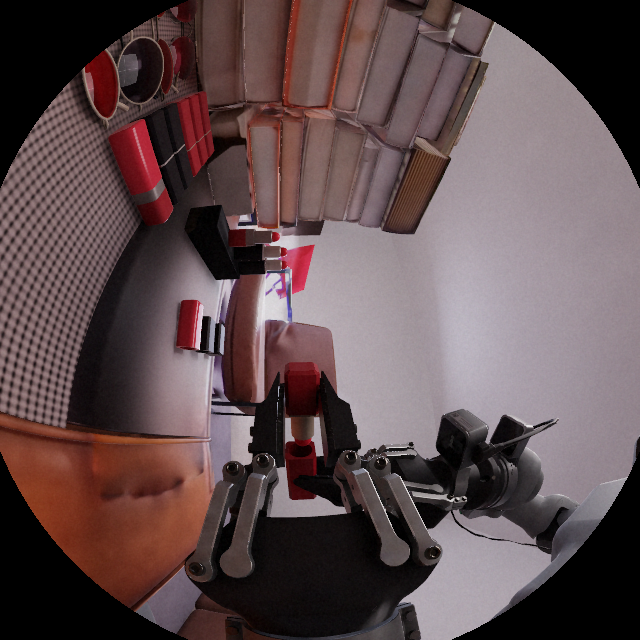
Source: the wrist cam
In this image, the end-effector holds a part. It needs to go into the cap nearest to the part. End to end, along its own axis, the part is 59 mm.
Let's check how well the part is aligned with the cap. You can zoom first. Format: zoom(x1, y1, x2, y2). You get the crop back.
zoom(250, 380, 350, 480)
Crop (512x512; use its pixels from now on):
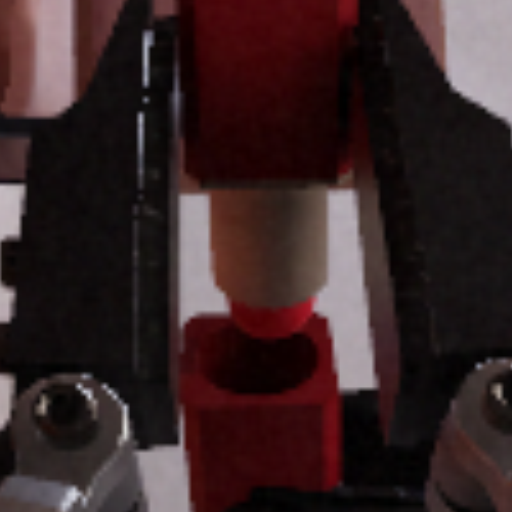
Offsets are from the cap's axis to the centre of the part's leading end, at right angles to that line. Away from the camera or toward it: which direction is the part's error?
Away from the camera.
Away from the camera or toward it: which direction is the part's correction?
Toward the camera.
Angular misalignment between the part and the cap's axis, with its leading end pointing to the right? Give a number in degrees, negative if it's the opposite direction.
0
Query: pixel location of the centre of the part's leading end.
(271, 327)
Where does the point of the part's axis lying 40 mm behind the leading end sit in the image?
(266, 74)
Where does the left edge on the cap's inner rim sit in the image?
(195, 358)
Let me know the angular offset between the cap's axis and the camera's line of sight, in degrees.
51°
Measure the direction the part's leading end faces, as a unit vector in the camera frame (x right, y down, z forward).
[-0.01, 0.99, 0.14]
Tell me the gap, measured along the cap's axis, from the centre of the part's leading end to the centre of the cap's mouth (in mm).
1.9 mm
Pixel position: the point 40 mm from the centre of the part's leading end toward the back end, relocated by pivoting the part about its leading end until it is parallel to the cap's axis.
(264, 74)
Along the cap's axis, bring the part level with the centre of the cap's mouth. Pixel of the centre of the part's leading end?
(272, 338)
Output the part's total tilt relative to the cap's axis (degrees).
0°
